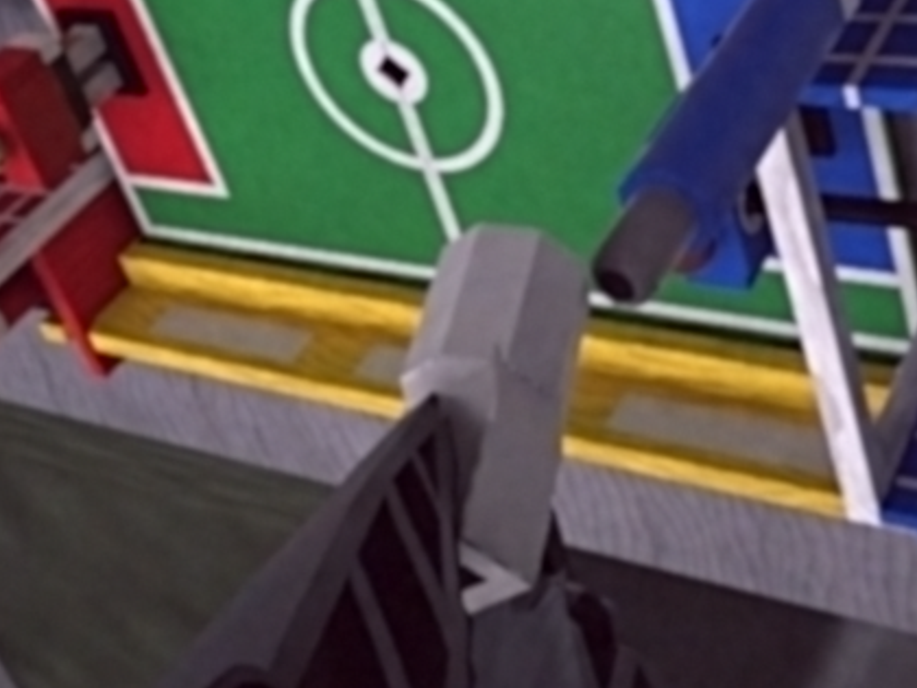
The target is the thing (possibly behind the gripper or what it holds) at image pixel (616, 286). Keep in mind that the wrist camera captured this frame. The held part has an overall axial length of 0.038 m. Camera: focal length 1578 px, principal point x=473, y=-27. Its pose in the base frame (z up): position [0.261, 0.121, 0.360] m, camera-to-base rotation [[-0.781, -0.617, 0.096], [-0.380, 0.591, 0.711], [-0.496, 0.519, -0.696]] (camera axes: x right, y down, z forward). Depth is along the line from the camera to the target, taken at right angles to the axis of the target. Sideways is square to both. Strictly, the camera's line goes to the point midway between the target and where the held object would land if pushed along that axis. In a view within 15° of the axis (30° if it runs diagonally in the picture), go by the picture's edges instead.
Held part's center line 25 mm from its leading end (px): x=463, y=470
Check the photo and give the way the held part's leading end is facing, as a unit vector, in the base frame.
[0.28, 0.07, -0.96]
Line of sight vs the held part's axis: 51.8°
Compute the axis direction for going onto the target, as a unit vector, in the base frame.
[0.00, 0.00, -1.00]
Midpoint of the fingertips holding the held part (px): x=460, y=432
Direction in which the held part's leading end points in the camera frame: [0.23, -0.63, 0.74]
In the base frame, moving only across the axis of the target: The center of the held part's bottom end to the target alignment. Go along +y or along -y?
-y
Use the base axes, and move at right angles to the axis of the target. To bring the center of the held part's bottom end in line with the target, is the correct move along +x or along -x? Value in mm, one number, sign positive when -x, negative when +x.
9.5
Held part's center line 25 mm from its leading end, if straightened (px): x=396, y=439
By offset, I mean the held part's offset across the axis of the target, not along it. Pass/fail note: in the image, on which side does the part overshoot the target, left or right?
Left
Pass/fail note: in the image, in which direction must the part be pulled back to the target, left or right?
Right
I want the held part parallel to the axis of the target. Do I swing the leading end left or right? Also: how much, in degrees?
Right, 16.4°
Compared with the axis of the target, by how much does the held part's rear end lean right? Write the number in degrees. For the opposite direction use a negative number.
16.4
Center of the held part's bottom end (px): x=517, y=273
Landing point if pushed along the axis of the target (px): x=541, y=241
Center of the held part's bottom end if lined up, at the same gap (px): x=594, y=320
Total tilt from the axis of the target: 16.6°
